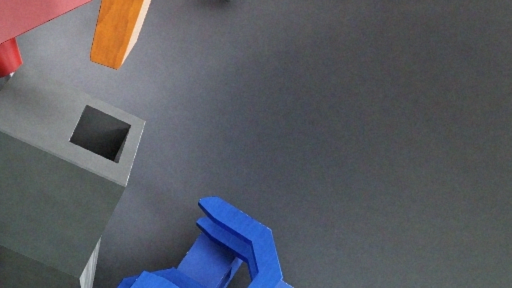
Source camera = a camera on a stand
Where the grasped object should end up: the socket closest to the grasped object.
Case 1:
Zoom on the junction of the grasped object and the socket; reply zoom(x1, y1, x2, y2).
zoom(0, 0, 250, 250)
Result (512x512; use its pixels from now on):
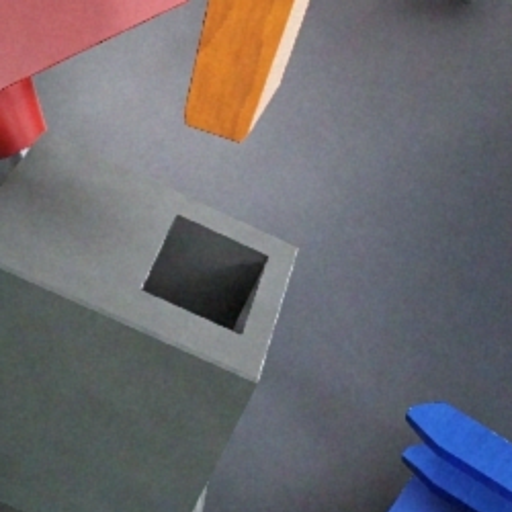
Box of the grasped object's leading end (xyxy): [181, 75, 275, 145]
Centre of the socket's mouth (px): (207, 271)
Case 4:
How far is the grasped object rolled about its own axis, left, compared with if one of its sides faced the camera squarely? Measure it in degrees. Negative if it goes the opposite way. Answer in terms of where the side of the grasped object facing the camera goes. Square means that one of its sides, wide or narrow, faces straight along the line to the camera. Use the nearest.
6
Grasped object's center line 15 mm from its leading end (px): (254, 24)
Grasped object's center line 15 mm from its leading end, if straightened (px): (267, 29)
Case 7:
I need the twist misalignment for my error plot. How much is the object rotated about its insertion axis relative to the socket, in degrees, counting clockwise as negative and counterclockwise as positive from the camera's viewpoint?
-3°
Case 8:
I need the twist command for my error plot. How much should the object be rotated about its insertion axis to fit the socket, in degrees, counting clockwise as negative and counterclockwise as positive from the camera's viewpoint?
3°
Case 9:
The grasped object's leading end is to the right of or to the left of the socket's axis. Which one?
Left
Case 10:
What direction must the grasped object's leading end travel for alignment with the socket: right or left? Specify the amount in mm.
Right, 8 mm
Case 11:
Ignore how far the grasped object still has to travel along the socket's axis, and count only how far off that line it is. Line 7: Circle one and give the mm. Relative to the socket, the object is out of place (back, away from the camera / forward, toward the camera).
Back, away from the camera, 5 mm
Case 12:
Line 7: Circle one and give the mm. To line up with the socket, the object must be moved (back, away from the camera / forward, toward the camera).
Forward, toward the camera, 5 mm
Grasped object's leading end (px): (230, 108)
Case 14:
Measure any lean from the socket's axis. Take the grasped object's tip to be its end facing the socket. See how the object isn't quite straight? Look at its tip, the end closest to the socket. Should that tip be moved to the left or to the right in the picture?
Left
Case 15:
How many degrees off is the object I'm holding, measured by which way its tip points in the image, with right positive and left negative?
9°
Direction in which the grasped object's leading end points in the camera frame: [-0.32, 0.88, 0.36]
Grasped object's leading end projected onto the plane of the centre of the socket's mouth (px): (168, 240)
